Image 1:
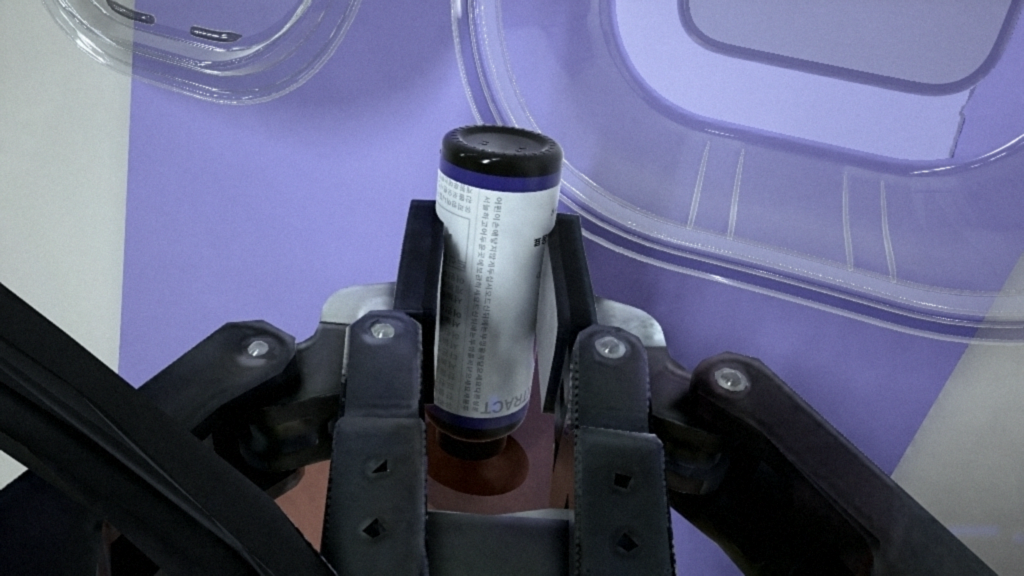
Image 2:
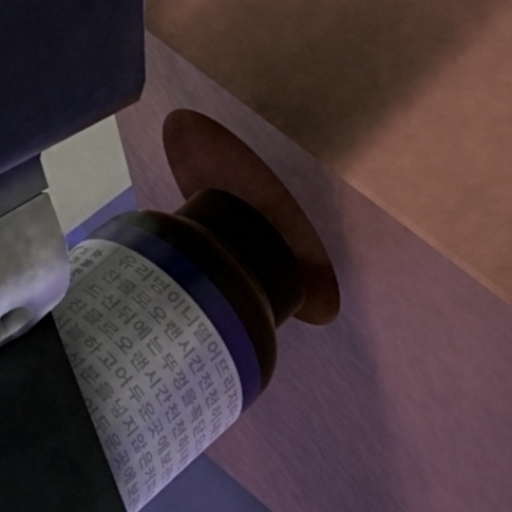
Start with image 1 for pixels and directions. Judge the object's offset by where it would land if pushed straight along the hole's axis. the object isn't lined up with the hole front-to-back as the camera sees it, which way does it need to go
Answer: forward, toward the camera
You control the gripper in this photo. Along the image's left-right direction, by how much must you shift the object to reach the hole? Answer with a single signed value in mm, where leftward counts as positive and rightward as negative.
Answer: -1.0 mm
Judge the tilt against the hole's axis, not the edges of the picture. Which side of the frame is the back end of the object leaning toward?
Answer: Left
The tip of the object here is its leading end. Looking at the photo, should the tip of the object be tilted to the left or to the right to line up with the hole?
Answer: To the left.
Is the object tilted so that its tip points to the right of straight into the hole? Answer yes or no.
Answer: yes
